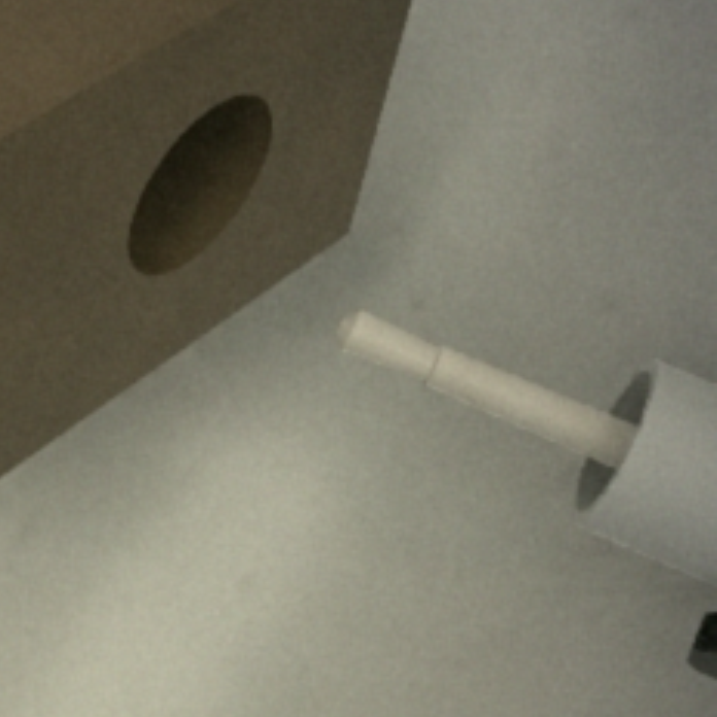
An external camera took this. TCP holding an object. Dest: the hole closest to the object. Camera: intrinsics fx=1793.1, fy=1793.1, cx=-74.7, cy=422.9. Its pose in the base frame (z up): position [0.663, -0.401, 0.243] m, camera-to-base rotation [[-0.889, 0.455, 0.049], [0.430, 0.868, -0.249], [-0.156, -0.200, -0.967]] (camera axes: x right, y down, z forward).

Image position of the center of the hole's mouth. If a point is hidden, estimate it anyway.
x=201, y=187
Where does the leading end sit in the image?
x=340, y=324
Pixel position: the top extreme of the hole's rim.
x=263, y=99
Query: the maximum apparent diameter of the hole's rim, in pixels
213 px
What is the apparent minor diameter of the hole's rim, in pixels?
92 px
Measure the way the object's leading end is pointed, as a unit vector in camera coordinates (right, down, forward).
[-0.90, -0.41, 0.14]
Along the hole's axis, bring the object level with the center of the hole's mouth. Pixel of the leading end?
x=167, y=202
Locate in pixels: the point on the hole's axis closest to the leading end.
x=373, y=306
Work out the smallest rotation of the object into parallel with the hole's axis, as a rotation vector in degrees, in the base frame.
[16, 11, -17]
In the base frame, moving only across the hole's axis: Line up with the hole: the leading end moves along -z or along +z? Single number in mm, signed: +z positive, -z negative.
-3
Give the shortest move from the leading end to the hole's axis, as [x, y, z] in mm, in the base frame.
[-3.9, -0.7, -3.0]
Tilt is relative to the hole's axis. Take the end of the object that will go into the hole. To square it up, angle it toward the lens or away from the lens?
Away from the lens
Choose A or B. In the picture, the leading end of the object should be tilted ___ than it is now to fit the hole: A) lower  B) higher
B
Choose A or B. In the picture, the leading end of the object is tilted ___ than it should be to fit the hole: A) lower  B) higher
A
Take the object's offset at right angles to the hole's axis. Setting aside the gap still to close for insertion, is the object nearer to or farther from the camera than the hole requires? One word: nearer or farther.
nearer
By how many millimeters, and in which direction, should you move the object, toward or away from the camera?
4 mm away from the camera
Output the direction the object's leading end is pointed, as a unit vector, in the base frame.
[0.62, -0.78, 0.08]
